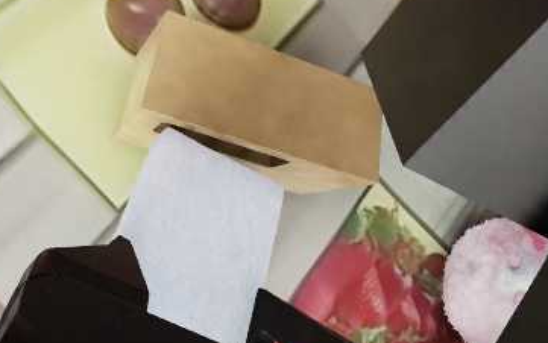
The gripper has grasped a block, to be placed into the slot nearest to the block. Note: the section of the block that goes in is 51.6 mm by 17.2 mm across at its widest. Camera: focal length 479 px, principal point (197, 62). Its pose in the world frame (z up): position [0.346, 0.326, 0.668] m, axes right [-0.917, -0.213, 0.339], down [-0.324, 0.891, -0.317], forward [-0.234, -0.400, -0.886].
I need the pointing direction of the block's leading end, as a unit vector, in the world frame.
[-0.17, -0.97, -0.18]
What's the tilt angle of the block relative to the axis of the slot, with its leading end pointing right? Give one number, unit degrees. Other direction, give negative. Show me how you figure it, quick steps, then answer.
Leading end at (219, 161)
50 mm back along its center line: (176, 300)
If it were straight, that would be at (190, 307)
The difference has a component of 14.7 px left
At about 3.08 px/mm, that's 14.7 / 3.08 = 4.8 mm
Its back end leans asin(4.8 / 50) = 6° that way, so its leading end points right
Final answer: +6
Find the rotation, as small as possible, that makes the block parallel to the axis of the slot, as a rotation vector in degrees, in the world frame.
[-10, 0, 10]
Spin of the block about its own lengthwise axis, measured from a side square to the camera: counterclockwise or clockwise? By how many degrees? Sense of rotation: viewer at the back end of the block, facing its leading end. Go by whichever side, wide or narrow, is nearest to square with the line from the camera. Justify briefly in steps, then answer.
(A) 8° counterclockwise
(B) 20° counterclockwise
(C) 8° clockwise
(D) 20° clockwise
Across its leading end, its midline runs from (160, 131) to (275, 190)
Square to the camera, that would run from (156, 140) to (284, 183)
So it's rolled about 20° clockwise
Final answer: D
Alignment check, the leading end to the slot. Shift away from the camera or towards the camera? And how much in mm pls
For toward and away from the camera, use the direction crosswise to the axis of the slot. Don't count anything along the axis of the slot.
Unclear from this view: probably between 3.0 mm towards and 7.0 mm away. I'd look again from closer, or from another side.
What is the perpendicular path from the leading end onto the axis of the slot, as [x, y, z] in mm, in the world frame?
[0.4, 0.0, -0.6]
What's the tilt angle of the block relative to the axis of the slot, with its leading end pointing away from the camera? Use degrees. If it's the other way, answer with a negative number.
+13
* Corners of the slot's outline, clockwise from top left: (150, 131), (163, 121), (292, 162), (270, 168)
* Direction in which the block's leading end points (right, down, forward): [0.30, -0.75, 0.58]
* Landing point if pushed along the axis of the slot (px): (222, 146)
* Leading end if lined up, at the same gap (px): (218, 161)
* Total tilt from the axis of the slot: 14°
